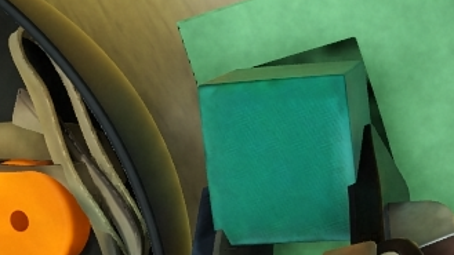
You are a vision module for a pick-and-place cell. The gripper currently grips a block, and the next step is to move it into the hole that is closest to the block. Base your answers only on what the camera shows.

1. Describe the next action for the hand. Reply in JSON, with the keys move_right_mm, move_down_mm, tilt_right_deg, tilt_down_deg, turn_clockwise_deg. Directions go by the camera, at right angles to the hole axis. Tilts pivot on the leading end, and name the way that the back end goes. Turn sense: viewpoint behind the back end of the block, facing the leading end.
{"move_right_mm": -0.2, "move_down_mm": -0.5, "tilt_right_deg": 0, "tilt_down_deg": 0, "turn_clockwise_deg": -12}
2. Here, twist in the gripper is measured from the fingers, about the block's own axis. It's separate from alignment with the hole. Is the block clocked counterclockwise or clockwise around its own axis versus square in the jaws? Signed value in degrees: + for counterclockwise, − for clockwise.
-17.9
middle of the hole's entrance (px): (312, 130)
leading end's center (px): (306, 138)
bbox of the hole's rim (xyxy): [223, 35, 402, 218]
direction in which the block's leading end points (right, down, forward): [0.21, -0.22, 0.95]
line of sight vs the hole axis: 18.3°
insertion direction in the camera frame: [0.20, -0.21, 0.96]
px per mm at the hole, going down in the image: 4.1
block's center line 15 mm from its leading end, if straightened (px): (289, 153)
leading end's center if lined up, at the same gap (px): (305, 136)
